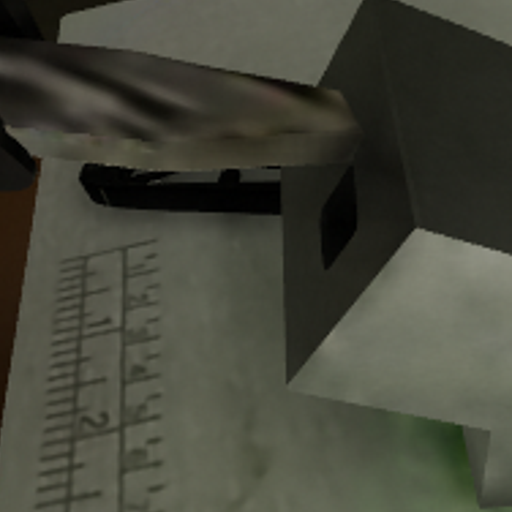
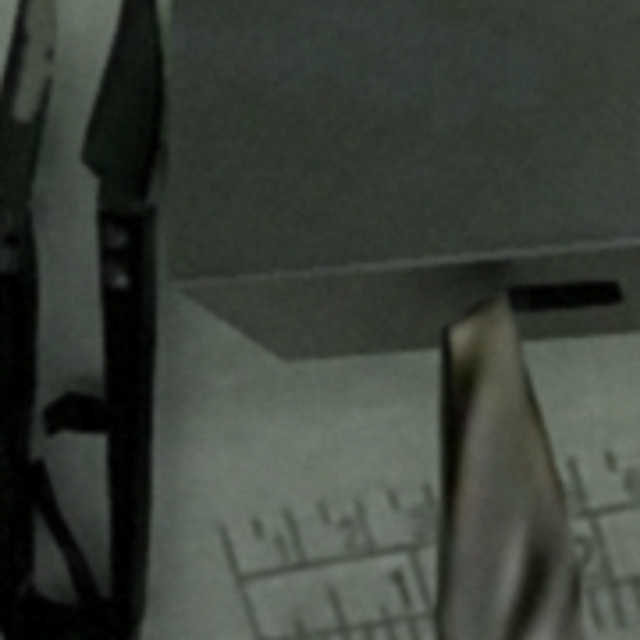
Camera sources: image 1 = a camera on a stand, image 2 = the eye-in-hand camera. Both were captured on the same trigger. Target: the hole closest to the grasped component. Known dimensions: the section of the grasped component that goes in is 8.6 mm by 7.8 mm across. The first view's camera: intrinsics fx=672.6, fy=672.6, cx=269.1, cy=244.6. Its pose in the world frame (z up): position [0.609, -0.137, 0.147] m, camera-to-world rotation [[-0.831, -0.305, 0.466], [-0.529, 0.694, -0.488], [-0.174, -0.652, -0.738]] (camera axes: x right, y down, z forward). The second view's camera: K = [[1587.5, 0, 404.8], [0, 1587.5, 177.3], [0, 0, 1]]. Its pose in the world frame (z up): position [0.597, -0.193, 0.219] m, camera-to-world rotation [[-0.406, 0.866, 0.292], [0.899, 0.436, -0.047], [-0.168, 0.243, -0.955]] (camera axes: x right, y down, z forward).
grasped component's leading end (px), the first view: x=358, y=139
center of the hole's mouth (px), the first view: x=338, y=218
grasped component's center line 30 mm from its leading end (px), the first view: x=98, y=102
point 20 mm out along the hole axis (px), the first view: x=178, y=173
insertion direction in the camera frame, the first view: [0.93, 0.24, 0.28]
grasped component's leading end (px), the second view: x=488, y=290
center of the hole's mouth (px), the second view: x=560, y=296
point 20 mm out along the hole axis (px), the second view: x=576, y=529
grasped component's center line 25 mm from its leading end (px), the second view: x=501, y=598
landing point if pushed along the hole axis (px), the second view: x=487, y=278
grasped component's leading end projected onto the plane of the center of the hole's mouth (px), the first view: x=366, y=142

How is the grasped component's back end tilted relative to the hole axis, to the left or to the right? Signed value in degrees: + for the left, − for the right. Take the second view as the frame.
1

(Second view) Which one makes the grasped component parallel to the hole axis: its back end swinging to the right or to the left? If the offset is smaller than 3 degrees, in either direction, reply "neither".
neither

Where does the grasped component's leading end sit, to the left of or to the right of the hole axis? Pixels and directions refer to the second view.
left

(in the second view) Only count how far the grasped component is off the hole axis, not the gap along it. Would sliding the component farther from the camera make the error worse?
No

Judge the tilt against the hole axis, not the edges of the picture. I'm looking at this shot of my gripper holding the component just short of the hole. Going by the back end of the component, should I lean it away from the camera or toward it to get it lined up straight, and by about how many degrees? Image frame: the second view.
Toward the camera, 14°

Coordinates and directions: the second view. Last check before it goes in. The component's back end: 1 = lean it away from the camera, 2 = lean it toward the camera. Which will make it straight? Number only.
2

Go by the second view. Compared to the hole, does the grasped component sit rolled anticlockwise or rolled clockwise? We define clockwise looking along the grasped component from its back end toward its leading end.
clockwise

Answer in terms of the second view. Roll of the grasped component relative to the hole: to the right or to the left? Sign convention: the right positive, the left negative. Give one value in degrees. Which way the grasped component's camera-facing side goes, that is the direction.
17
